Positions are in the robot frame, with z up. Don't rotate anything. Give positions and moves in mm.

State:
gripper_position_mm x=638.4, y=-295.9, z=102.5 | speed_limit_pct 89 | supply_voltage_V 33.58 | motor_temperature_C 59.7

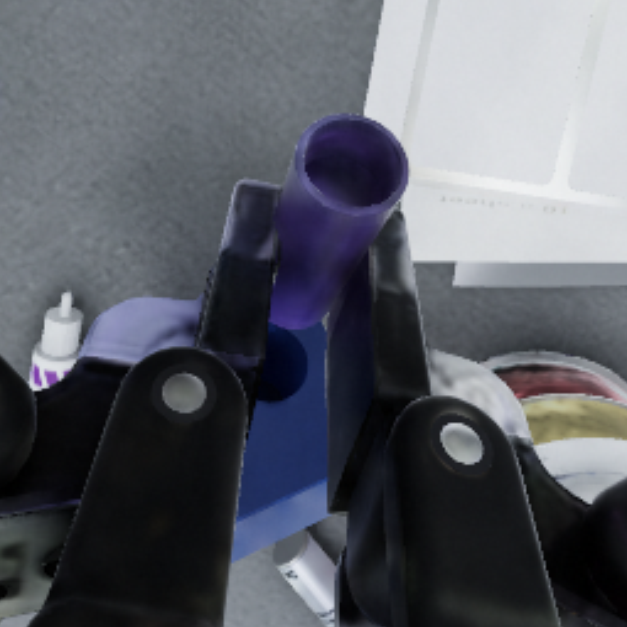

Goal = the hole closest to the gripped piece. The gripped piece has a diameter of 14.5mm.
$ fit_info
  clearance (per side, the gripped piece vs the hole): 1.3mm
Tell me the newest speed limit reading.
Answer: 89%
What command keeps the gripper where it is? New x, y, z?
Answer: x=638.4, y=-295.9, z=102.5
